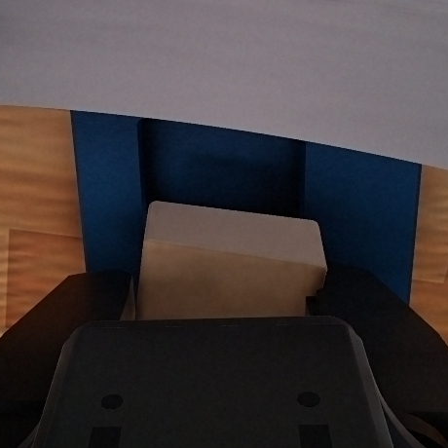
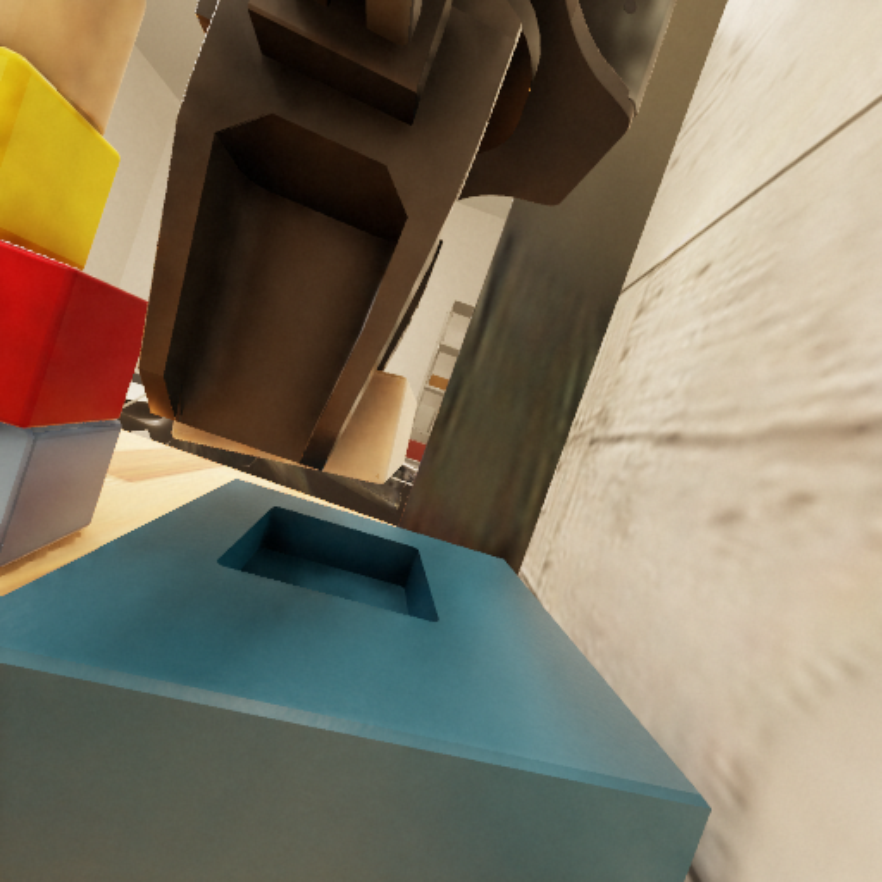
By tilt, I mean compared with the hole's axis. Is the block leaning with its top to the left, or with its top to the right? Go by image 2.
Top to the left

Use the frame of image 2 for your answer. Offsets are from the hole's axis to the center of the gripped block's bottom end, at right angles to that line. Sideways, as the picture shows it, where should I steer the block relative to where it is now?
Further right

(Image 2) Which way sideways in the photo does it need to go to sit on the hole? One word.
right
